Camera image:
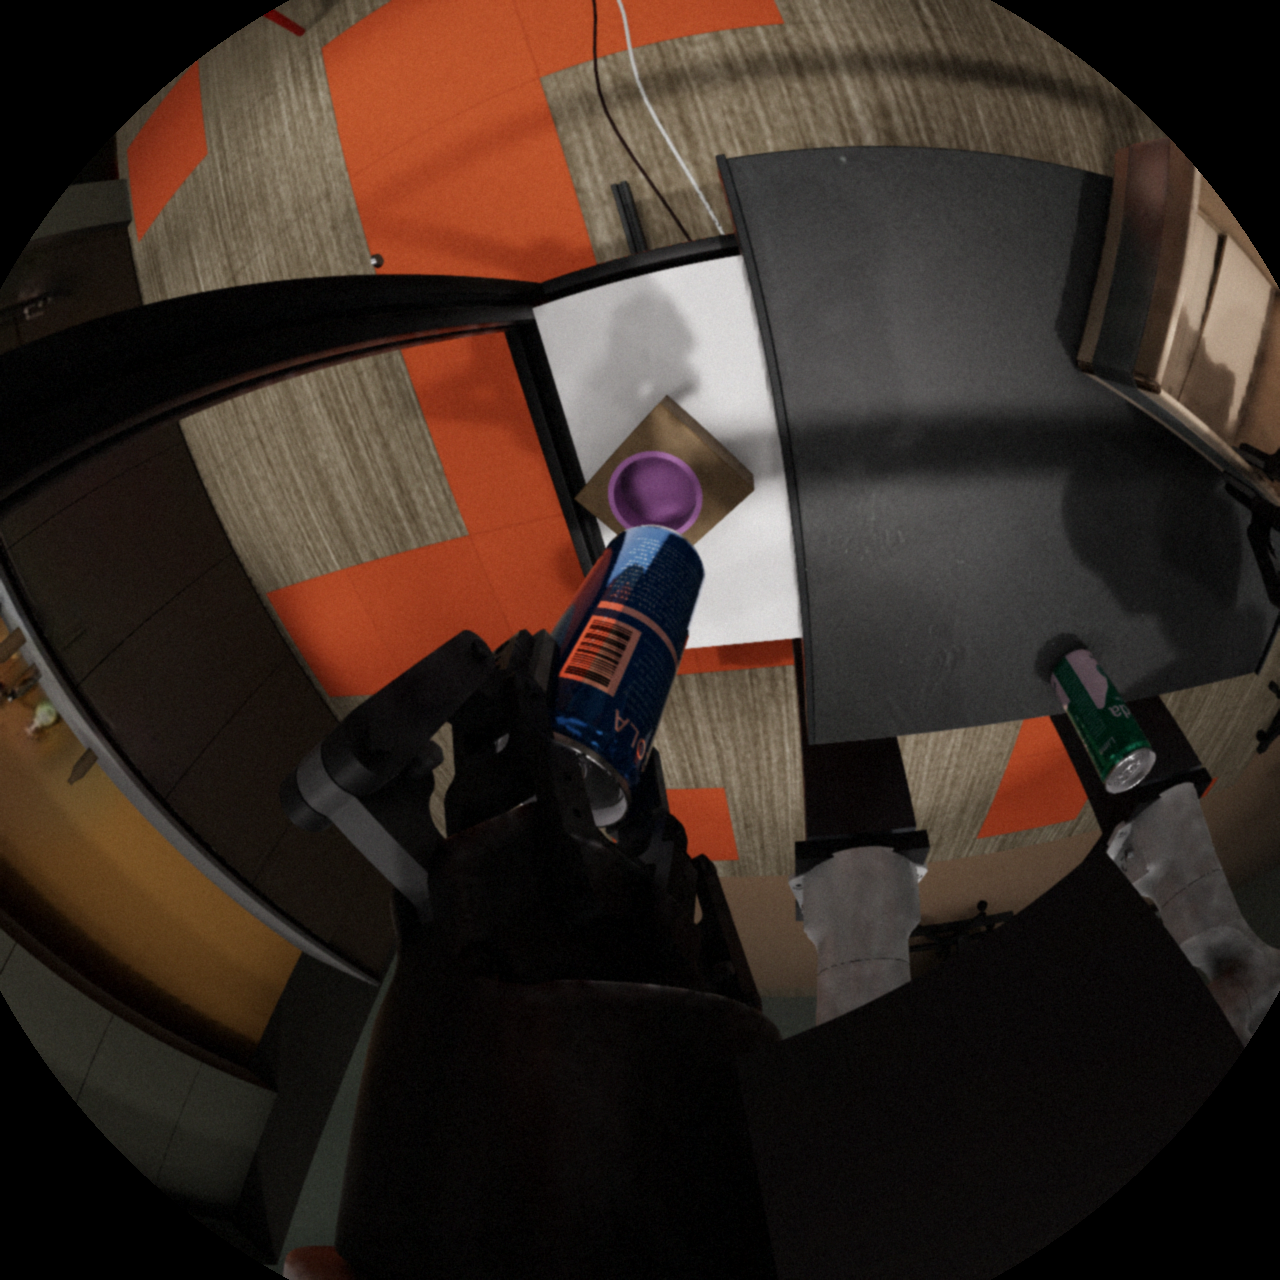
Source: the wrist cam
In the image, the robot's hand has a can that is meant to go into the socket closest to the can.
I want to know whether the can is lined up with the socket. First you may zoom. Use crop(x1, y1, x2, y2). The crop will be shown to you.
crop(440, 330, 960, 850)
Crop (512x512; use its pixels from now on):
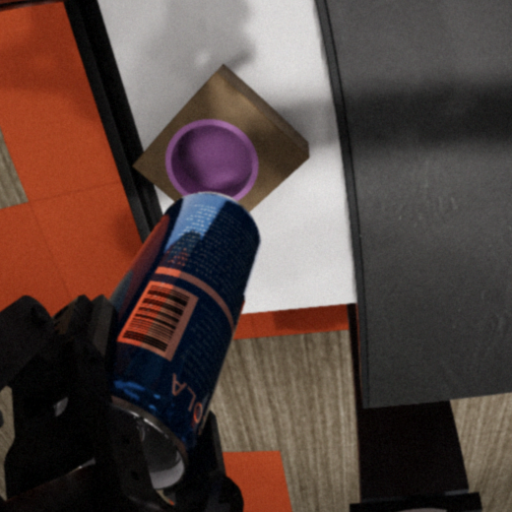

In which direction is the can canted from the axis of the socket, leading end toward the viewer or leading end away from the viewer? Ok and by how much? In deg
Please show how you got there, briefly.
Leading end at x=213, y=231
50 mm back along its center line: x=185, y=290
If it were straight, that would be at x=196, y=285
The difference has a component of 9.0 px away from the viewer
At about 1.88 px/mm, that's 9.0 / 1.88 = 4.8 mm
Its tail end leans asin(4.8 / 50) = 6° that way, so its leading end points toward the viewer
=> Toward, 6°

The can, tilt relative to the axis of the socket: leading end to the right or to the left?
Right

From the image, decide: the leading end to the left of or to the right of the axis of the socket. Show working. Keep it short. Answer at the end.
Leading end at x=213, y=231, socket at x=211, y=164
Gap along the axis ≈ 87.2 mm
Pushed straight in, it lands at x=233, y=171
Its miss has a component of 23.4 px to the right
Scale that way ≈ 1.51 px/mm
Offset = 23.4 / 1.51 = 15.5 mm
=> Right

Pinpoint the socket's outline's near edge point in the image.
x=225, y=128

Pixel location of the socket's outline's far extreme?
x=198, y=198

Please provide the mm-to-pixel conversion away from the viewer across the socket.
1.4

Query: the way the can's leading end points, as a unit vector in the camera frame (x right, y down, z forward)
[0.27, -0.63, 0.73]
